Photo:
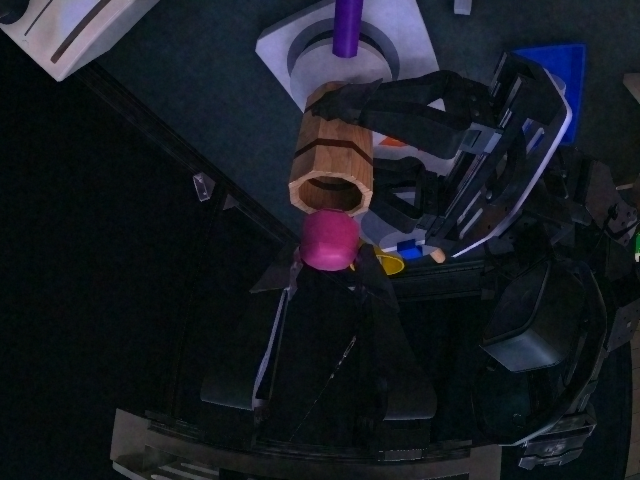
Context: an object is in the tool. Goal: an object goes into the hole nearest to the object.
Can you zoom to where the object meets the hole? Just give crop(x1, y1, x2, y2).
crop(270, 150, 400, 280)
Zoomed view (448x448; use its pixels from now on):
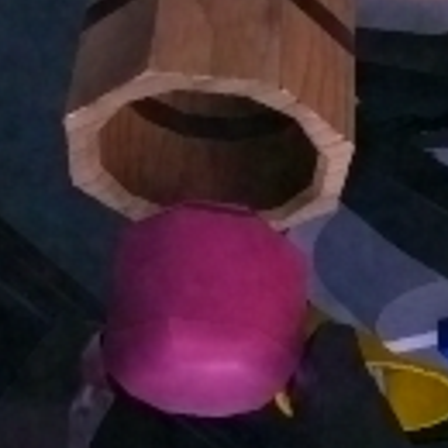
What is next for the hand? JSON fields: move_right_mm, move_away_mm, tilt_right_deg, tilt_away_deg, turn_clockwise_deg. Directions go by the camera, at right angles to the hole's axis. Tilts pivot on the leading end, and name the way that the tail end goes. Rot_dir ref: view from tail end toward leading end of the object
{"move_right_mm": -1.8, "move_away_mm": -2.4, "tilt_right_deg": 0, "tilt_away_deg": -1, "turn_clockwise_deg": 0}
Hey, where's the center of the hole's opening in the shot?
(205, 166)
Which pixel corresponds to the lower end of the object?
(211, 234)
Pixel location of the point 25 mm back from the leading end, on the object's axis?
(197, 392)
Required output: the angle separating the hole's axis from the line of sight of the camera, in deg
55°
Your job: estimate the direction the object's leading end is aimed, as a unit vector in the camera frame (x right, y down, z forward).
[0.10, -0.90, 0.43]
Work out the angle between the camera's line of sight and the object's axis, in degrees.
60°
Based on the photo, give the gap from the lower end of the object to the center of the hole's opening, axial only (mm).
10 mm
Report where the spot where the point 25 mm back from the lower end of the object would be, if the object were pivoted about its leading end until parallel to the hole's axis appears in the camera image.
(196, 391)
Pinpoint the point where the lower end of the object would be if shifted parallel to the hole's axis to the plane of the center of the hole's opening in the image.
(216, 176)
